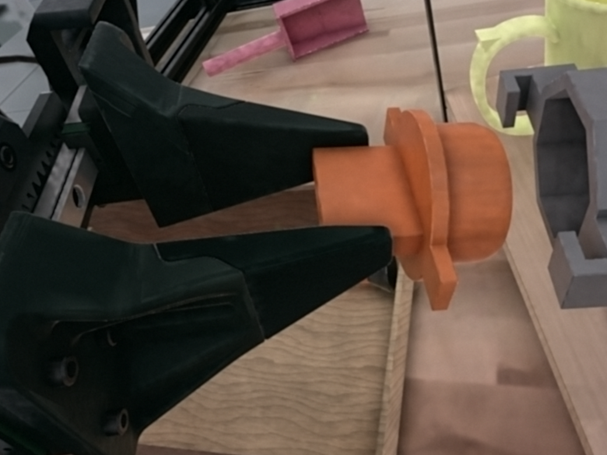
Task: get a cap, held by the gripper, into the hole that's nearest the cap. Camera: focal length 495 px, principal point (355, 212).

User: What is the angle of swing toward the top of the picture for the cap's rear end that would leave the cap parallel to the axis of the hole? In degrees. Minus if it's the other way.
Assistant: -1.5

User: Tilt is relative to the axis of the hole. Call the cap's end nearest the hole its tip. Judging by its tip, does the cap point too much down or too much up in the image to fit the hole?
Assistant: down

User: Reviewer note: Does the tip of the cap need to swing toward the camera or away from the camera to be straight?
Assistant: The tip needs to swing 12.9° toward the camera.

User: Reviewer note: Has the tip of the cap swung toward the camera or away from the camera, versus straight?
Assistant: The tip has swung 12.9° away from the camera.

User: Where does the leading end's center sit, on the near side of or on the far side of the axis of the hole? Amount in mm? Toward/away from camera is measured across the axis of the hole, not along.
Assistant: 1.3 mm to the far side
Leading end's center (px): (483, 191)
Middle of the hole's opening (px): (559, 168)
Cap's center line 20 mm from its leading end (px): (413, 195)
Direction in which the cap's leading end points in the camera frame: [0.99, -0.06, 0.14]
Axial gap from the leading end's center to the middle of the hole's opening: 20.3 mm
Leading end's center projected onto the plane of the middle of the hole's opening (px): (559, 186)
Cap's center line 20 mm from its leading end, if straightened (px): (411, 197)
